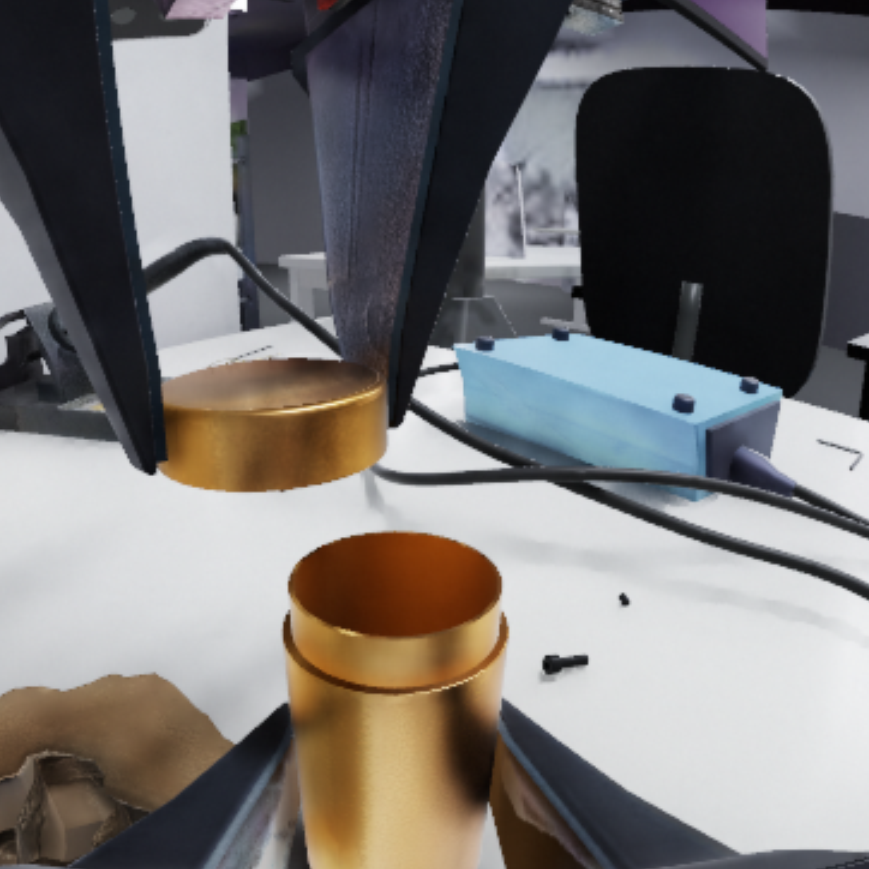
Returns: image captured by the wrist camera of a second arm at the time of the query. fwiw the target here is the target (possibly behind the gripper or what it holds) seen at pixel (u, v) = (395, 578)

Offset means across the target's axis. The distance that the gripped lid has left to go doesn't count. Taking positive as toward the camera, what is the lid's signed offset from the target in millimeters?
-10.3 mm
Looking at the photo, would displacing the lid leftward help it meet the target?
No
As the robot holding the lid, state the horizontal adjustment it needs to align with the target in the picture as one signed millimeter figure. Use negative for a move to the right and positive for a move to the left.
-16.7 mm
